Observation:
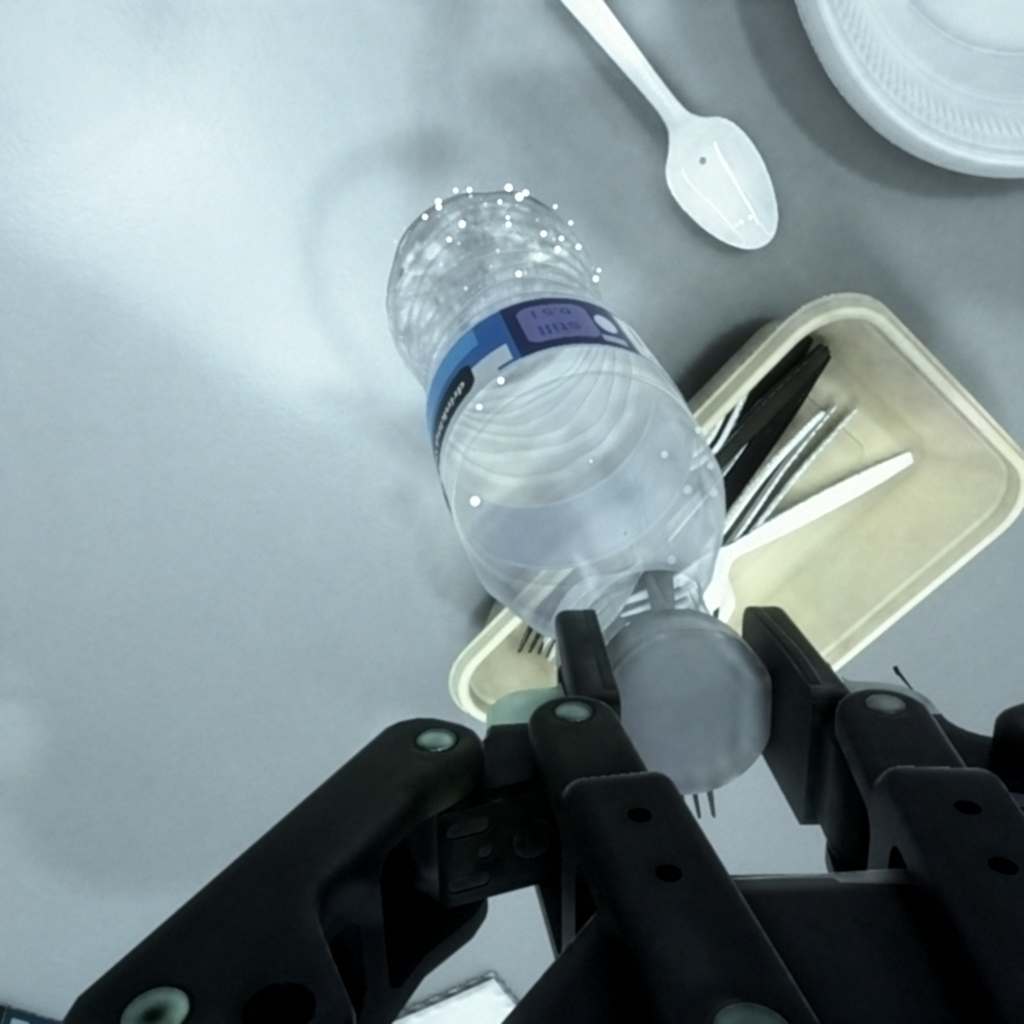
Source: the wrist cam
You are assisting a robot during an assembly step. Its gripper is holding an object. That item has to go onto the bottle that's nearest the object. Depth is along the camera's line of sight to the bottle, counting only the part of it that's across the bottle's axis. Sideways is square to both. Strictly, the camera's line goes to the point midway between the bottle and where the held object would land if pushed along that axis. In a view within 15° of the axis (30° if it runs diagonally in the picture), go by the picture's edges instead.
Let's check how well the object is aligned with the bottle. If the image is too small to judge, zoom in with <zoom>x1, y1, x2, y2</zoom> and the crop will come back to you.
<zoom>520, 570, 790, 840</zoom>
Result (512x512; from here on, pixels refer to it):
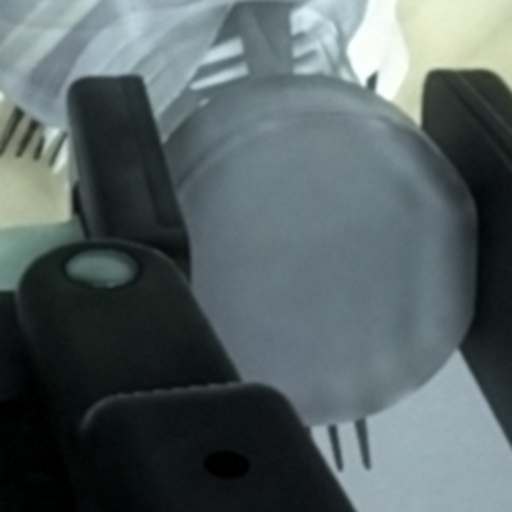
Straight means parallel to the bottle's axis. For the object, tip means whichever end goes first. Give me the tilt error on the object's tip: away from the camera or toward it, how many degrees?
Away from the camera, 26°
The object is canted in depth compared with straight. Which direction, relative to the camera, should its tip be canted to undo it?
Toward the camera
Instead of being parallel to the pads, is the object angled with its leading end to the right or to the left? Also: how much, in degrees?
0°
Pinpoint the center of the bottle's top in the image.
(264, 156)
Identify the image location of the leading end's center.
(291, 222)
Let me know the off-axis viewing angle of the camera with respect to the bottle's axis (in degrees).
48°
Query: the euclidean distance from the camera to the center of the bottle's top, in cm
17.4 cm
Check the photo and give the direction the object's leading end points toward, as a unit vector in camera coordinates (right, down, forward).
[-0.02, -0.18, 0.98]
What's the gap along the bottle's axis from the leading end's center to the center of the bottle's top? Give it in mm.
9 mm
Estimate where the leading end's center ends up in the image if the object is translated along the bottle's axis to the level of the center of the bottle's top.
(260, 157)
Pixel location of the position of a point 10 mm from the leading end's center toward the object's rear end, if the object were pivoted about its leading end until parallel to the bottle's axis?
(330, 303)
